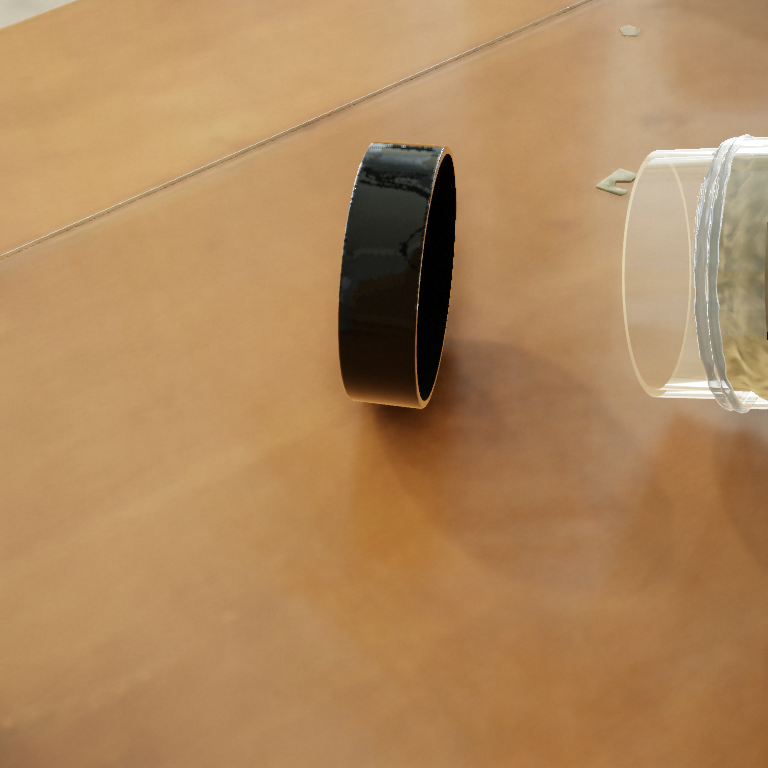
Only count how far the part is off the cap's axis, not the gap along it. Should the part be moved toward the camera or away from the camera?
away from the camera
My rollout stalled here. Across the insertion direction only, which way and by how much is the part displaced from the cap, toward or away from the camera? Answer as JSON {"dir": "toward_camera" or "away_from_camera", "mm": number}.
{"dir": "toward_camera", "mm": 2.5}
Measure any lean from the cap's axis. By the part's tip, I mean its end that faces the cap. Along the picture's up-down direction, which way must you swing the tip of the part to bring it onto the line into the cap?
Upward
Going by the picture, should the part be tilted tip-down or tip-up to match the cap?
tip-up
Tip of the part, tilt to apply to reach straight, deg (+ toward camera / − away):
17°
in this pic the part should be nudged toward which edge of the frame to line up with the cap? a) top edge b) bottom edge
b
